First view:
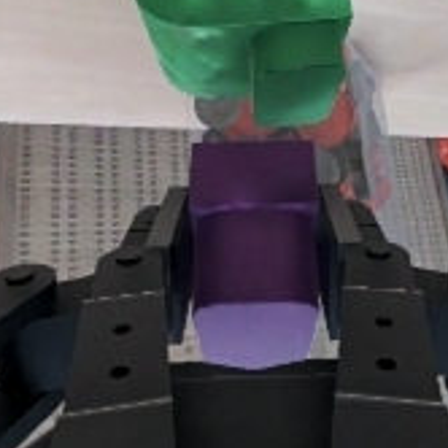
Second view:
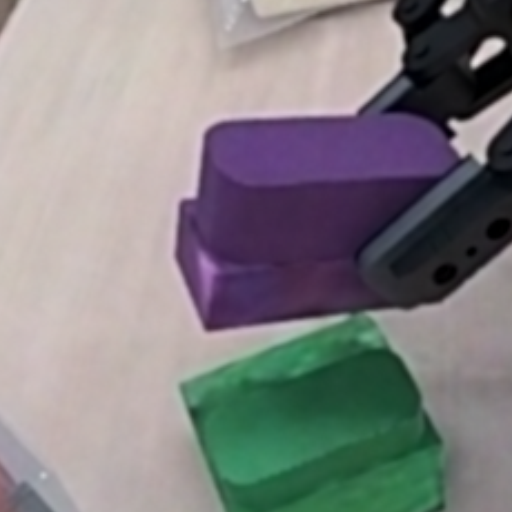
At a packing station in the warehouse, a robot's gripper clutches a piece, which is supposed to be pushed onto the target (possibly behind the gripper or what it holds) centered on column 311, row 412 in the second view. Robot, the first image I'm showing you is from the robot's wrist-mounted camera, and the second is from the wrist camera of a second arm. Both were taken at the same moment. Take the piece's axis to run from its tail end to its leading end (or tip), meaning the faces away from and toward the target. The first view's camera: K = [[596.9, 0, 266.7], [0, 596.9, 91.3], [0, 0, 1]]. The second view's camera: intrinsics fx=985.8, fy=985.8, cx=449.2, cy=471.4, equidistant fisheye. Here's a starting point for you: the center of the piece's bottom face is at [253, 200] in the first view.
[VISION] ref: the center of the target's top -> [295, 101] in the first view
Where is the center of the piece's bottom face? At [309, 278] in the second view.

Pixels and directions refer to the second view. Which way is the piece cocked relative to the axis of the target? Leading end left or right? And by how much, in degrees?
17° left

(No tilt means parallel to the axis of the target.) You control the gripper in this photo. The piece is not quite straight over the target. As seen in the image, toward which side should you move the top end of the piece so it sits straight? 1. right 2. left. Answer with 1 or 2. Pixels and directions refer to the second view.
2

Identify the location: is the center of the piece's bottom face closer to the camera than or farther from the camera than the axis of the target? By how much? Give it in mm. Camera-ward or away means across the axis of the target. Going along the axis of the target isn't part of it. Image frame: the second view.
18 mm farther

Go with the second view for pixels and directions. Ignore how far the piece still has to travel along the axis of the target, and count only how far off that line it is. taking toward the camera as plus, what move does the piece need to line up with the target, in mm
+18 mm

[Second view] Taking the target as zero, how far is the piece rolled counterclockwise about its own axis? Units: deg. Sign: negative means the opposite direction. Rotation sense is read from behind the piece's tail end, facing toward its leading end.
0

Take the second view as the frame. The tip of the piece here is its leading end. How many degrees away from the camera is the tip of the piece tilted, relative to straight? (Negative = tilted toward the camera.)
-8°

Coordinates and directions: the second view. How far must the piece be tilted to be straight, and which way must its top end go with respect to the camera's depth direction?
8 degrees, top end toward the camera

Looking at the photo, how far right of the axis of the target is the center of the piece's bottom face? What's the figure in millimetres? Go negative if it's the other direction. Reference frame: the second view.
6
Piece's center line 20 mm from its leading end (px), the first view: [255, 267]
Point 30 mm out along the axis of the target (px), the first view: [307, 193]
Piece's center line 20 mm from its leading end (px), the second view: [322, 213]
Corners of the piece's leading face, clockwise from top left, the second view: [172, 255], [397, 233], [445, 303], [204, 334]
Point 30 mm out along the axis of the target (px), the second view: [296, 343]
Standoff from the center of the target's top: 32 mm
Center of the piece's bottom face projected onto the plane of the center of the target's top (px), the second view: [323, 355]
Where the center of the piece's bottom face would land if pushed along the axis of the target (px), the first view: [243, 95]
